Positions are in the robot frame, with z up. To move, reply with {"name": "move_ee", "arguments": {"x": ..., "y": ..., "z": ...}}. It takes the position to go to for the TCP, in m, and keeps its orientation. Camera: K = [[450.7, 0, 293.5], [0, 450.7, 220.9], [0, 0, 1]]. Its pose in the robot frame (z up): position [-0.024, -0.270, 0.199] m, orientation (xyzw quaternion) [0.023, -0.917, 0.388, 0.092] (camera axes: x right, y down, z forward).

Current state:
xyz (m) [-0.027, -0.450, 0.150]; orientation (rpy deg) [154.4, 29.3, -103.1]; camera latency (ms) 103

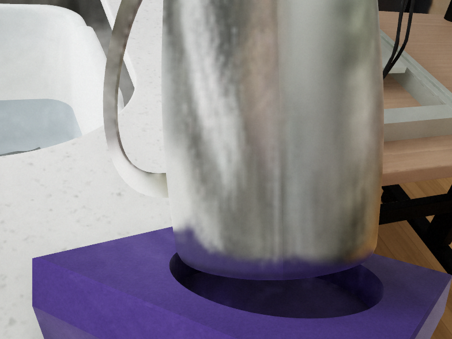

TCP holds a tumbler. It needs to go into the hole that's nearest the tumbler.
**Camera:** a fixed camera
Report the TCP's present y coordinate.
-0.450
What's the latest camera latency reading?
103 ms
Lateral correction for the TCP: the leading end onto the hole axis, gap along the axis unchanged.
{"name": "move_ee", "arguments": {"x": -0.028, "y": -0.445, "z": 0.153}}
